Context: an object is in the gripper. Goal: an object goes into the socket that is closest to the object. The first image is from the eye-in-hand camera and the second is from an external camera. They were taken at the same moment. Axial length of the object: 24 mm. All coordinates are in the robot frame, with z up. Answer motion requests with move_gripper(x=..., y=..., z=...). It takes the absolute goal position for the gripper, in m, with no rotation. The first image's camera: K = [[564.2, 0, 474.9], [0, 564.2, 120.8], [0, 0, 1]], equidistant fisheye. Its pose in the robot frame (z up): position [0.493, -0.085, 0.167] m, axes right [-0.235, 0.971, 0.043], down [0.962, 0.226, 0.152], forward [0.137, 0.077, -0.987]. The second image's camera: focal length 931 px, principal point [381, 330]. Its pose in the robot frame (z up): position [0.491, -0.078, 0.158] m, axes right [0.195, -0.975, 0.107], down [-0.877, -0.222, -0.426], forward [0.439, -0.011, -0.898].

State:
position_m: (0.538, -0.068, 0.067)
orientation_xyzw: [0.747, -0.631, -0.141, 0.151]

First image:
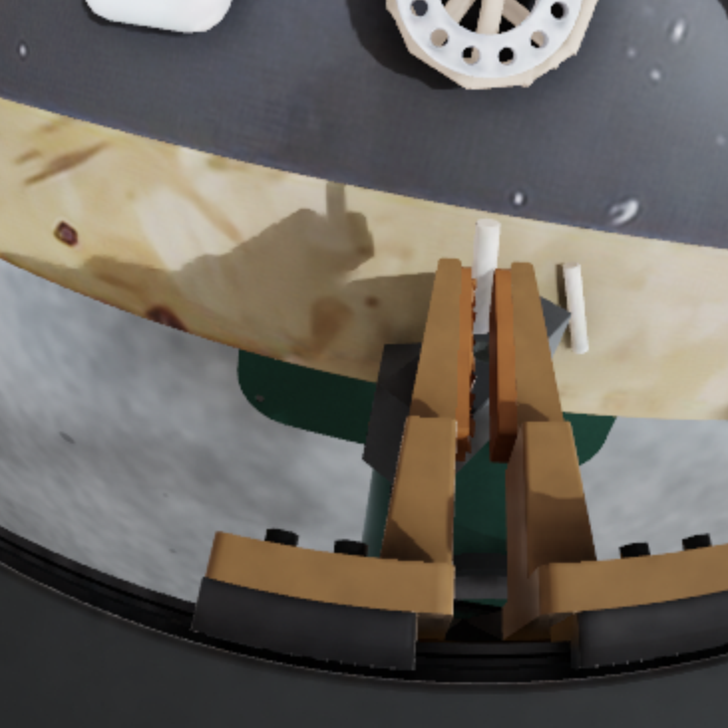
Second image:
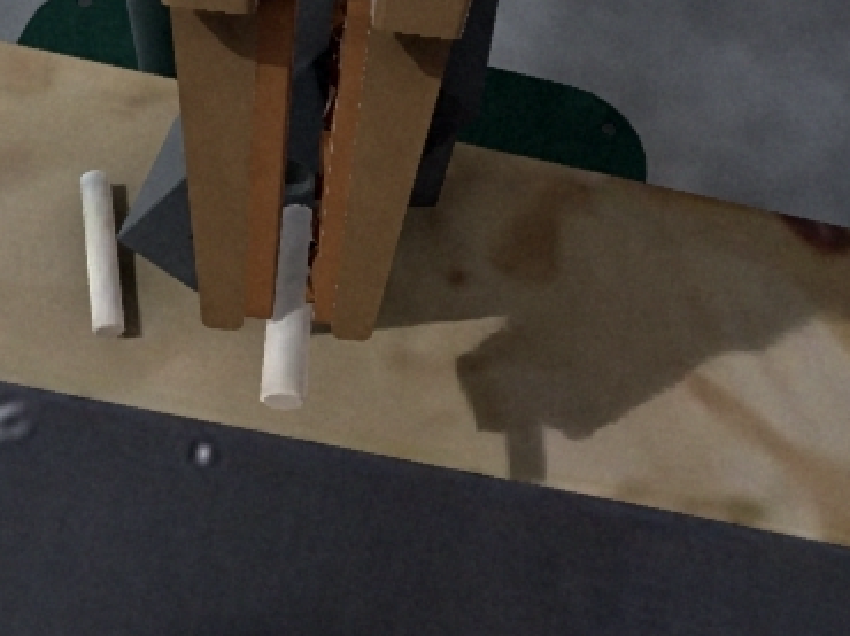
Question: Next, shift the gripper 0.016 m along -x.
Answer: move_gripper(x=0.522, y=-0.068, z=0.067)

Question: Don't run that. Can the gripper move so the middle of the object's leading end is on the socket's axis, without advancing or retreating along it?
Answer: move_gripper(x=0.537, y=-0.065, z=0.064)
